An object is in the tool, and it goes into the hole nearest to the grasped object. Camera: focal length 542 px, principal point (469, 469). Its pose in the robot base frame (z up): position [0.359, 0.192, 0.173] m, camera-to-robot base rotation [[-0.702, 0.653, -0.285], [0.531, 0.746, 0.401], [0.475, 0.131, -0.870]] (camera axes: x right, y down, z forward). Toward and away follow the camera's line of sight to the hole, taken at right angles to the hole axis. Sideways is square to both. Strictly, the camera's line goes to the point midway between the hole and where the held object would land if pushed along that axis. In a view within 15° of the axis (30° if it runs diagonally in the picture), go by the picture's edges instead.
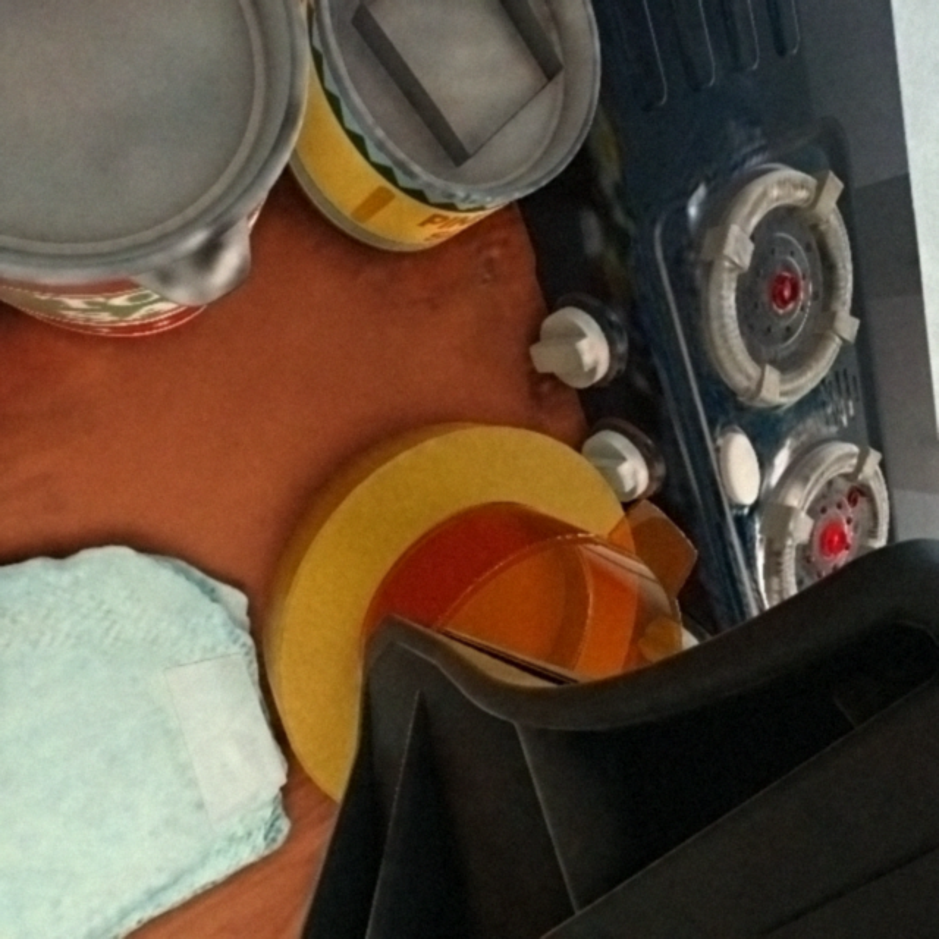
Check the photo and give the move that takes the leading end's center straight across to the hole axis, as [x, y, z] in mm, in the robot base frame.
[-1.9, 7.6, 0.0]

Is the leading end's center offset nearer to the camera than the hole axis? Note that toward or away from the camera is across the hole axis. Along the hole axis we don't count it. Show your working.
Leading end at (487, 630), hole at (489, 630)
Gap along the axis ≈ 9.1 mm
Pushed straight in, it lands at (473, 620)
Its miss has a component of 19.0 px nearer to the camera
Scale that way ≈ 2.42 px/mm
Offset = 19.0 / 2.42 = 7.9 mm
Answer: Yes

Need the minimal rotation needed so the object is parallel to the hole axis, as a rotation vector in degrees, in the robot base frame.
[3, -4, 0]

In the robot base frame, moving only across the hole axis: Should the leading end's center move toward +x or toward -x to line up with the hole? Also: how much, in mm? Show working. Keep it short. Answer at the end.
Move toward the bottom of the picture ≈ -0.5 mm, along [0.98, 0.18, 0.00]
Move further from the camera ≈ 7.8 mm, along [-0.18, 0.98, 0.00]
x: -0.5 × 0.98 + 7.8 × -0.18 = -1.9 mm
Answer: 1.9 mm -x

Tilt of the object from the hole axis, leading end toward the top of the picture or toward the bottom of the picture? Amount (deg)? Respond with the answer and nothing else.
5° up

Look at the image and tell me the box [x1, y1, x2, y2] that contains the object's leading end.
[357, 503, 592, 750]

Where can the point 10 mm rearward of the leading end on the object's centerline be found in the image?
(503, 646)

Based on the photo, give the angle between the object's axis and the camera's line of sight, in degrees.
41

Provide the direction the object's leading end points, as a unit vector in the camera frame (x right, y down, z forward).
[-0.45, -0.21, 0.87]

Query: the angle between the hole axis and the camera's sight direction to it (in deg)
39

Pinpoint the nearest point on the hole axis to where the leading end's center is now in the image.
(503, 641)

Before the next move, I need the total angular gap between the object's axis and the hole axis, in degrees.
5
